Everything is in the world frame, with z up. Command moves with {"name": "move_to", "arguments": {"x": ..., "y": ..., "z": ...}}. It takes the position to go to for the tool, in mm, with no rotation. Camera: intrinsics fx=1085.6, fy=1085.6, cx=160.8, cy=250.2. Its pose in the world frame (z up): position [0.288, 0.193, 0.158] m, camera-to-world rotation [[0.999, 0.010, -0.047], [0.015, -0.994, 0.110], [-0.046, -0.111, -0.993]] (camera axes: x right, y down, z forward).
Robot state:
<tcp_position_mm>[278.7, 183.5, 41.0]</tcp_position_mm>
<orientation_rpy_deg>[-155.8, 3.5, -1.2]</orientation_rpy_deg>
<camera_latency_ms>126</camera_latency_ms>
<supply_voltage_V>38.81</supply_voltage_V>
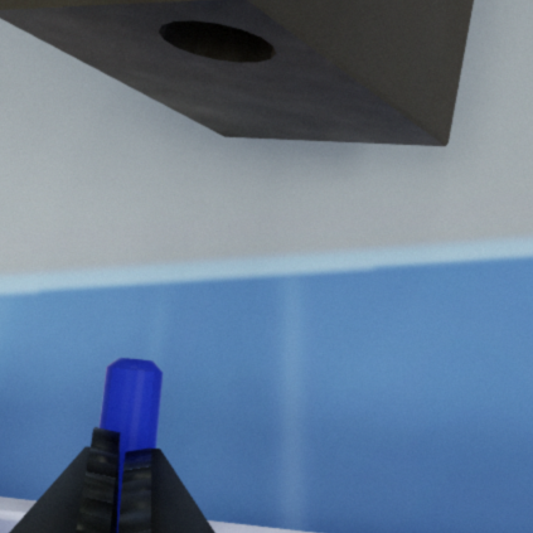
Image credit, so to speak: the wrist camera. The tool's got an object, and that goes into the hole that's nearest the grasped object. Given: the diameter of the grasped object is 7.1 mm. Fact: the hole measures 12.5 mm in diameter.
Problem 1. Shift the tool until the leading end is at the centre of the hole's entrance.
{"name": "move_to", "arguments": {"x": 286.8, "y": 217.1, "z": 42.6}}

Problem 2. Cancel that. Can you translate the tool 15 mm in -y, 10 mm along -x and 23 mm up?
{"name": "move_to", "arguments": {"x": 268.7, "y": 168.5, "z": 64.0}}

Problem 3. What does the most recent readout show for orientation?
[-155.8, 3.5, -1.2]
